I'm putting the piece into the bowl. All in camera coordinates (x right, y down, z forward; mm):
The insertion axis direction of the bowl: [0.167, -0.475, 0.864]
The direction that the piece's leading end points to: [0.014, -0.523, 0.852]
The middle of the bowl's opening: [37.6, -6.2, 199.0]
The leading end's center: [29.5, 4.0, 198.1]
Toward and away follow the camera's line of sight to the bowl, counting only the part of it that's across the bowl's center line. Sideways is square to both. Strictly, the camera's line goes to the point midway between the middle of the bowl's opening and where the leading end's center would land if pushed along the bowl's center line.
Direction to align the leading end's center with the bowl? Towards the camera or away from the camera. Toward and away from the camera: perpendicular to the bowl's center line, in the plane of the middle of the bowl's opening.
Towards
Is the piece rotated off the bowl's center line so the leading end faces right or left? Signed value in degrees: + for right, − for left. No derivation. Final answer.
-9
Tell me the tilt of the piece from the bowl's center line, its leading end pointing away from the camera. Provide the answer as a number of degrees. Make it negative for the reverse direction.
-3
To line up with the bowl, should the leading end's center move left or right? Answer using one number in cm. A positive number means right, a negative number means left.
0.73
